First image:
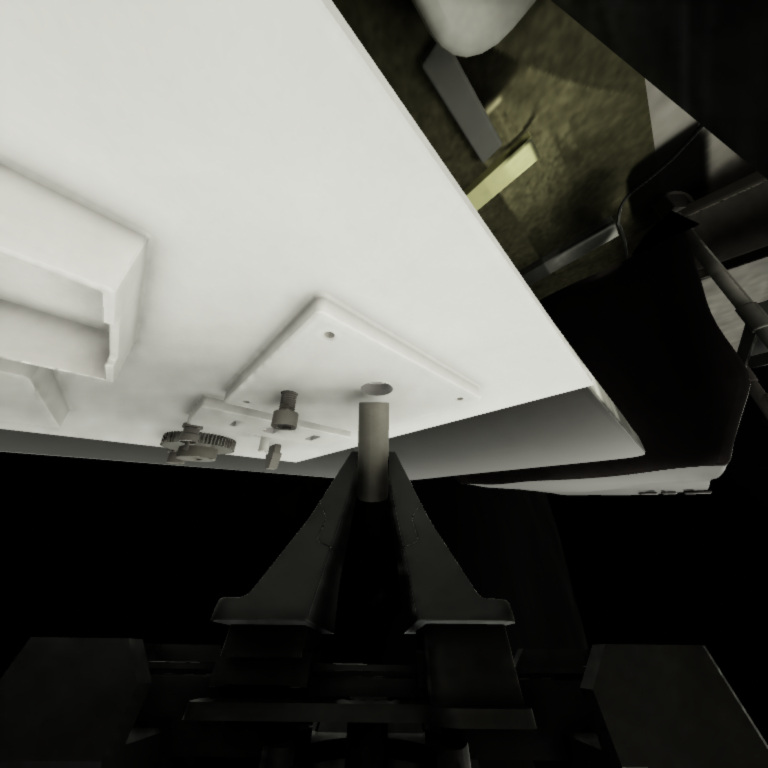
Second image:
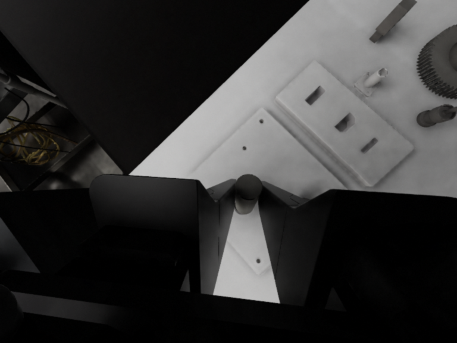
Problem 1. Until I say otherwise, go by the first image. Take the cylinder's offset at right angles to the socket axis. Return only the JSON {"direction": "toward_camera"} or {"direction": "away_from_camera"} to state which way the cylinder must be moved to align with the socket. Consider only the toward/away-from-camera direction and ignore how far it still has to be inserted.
{"direction": "toward_camera"}
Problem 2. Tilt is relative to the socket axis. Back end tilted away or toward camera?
away
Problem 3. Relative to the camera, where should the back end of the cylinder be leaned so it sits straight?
Toward the camera
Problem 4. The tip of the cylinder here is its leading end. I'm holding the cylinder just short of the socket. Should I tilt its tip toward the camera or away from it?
Away from the camera.
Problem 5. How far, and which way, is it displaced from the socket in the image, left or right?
1.3 mm left
